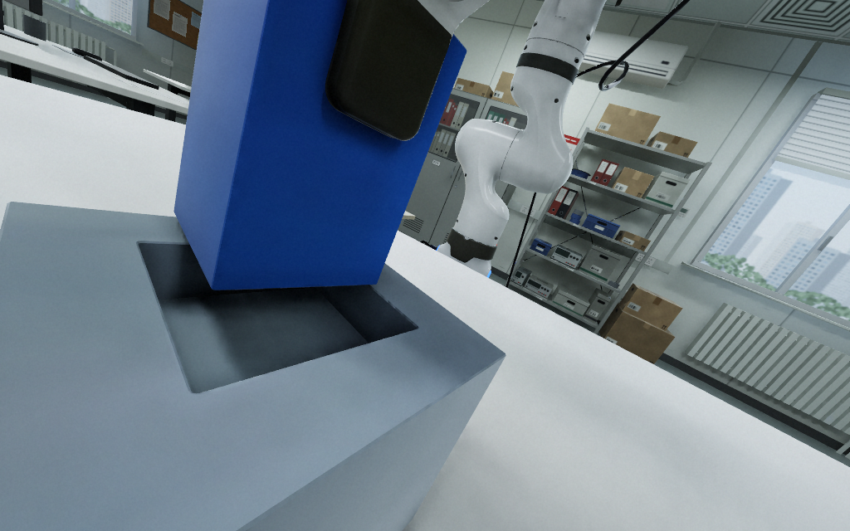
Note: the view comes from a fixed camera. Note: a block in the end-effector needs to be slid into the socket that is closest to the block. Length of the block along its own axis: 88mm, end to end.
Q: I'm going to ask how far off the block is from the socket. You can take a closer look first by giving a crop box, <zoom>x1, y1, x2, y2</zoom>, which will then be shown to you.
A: <zoom>50, 0, 570, 520</zoom>
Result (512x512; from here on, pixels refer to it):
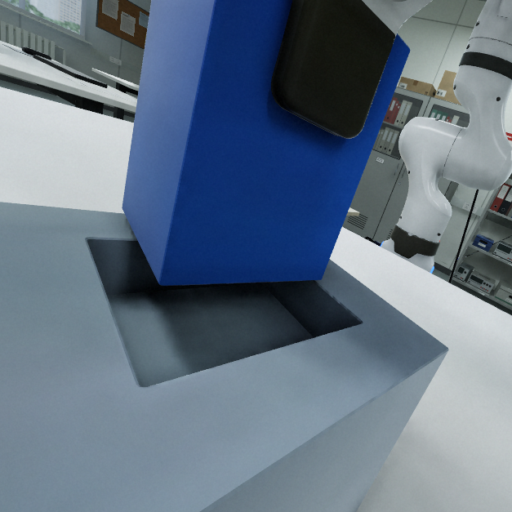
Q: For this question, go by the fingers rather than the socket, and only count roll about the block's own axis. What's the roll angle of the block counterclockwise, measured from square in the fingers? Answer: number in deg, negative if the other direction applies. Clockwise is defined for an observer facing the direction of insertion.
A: -1
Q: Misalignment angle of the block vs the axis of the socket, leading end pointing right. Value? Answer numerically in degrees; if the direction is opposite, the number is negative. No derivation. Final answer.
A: -1
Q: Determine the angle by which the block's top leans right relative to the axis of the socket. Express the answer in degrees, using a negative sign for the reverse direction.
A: 1
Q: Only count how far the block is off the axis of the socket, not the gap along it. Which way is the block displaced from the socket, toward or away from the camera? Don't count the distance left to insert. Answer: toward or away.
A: away
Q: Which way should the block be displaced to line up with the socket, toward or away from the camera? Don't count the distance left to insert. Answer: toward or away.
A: toward
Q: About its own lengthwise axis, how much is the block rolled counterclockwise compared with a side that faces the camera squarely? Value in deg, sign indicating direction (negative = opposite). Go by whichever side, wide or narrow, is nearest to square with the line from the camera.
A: 26
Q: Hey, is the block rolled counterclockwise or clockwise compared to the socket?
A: clockwise
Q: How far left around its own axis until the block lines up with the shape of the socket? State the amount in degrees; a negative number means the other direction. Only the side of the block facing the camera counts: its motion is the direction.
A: -2
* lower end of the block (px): (227, 246)
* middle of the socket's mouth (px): (236, 283)
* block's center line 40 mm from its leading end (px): (262, 115)
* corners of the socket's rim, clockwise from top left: (84, 237), (272, 244), (363, 322), (139, 388)
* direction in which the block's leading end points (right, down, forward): [-0.38, 0.88, 0.28]
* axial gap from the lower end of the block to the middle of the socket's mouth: 2 mm
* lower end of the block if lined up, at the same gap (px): (238, 277)
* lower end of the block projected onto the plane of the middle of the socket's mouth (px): (225, 251)
